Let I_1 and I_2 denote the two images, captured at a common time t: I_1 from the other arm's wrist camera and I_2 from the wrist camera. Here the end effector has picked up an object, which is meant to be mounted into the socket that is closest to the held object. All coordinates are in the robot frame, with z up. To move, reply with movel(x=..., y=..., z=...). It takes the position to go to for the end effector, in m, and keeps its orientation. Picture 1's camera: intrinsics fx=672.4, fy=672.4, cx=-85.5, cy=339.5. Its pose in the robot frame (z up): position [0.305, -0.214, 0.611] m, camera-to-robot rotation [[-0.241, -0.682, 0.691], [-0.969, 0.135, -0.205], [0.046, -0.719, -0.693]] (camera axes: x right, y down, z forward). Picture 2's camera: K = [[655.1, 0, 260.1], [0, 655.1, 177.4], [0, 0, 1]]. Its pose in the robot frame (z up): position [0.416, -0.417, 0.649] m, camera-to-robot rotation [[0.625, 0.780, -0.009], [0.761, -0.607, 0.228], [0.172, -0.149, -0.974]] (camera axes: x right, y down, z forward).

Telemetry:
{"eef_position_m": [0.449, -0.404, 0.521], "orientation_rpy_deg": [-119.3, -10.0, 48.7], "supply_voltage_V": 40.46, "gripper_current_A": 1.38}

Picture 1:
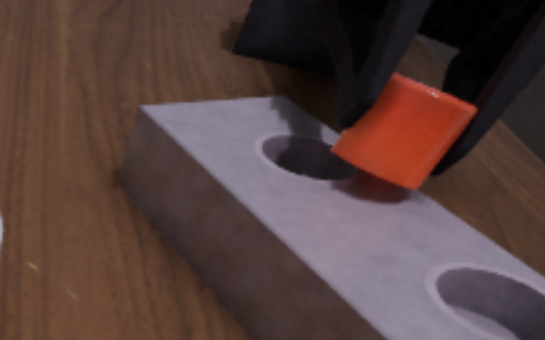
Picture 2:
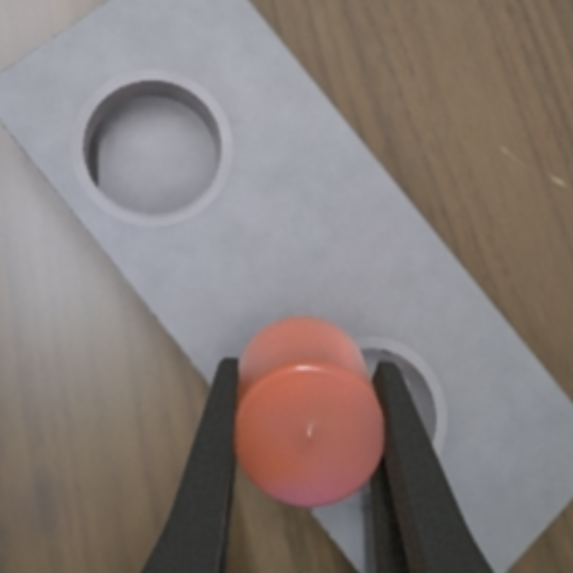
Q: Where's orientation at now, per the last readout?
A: [-119.3, -10.0, 48.7]
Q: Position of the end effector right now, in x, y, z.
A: [0.449, -0.404, 0.521]
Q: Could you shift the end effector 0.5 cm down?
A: movel(x=0.449, y=-0.404, z=0.516)
